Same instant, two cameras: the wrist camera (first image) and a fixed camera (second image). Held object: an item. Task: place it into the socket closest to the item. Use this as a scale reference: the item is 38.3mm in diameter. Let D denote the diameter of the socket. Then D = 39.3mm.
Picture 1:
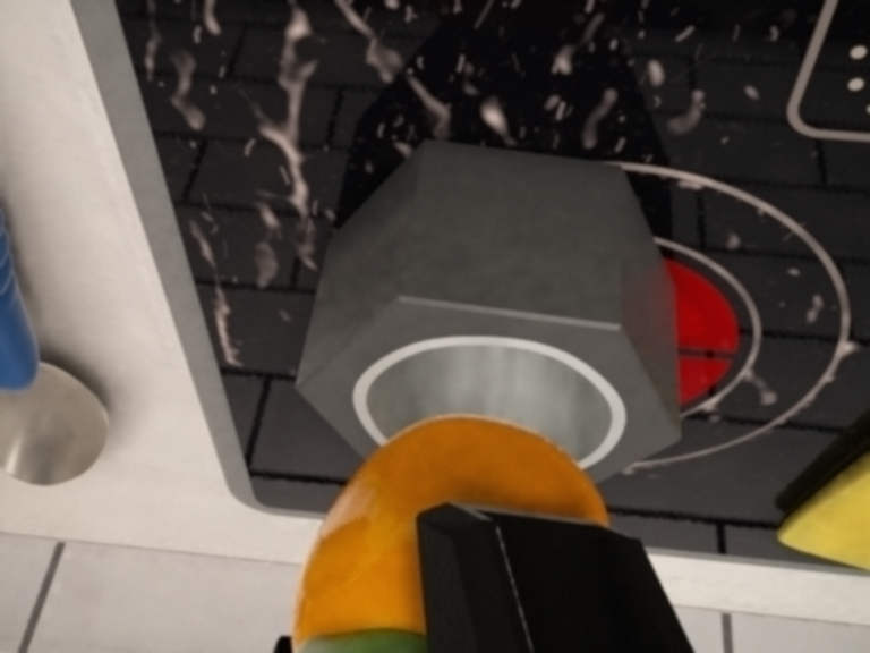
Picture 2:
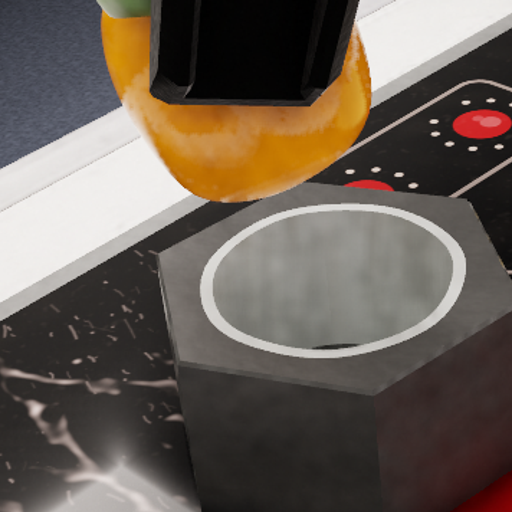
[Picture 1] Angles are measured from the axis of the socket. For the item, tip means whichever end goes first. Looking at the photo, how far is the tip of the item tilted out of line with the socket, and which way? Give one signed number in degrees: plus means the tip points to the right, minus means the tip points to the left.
11°

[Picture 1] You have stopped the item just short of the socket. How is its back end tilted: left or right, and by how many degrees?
Left, 11°

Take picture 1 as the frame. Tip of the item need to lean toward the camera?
Yes

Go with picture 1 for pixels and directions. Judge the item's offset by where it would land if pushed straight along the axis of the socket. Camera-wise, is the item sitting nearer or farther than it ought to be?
nearer

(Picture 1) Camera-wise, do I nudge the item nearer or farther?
farther

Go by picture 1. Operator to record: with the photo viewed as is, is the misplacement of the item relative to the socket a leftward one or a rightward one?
Rightward

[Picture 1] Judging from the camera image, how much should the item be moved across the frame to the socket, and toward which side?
2 mm toward the left

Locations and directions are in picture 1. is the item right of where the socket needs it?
yes
